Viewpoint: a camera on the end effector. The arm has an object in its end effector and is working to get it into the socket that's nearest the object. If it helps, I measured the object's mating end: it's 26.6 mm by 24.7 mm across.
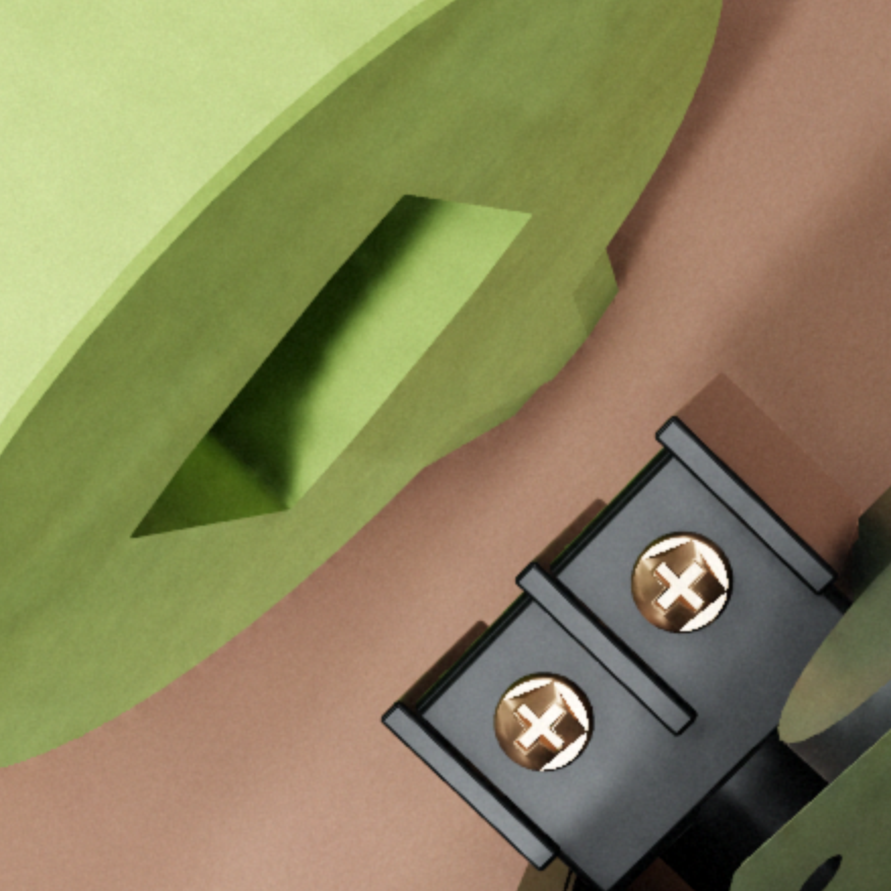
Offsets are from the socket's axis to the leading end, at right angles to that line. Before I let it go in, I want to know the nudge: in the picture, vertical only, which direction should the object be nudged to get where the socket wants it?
Down
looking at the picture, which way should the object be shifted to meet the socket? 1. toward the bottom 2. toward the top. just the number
1
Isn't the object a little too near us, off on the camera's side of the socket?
Yes
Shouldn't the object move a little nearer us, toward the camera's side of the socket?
No
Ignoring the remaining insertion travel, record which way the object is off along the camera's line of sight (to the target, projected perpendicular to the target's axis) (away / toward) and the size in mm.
Toward, 5.2 mm
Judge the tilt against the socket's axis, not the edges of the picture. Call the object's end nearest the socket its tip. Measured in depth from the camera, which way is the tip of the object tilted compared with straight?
Toward the camera
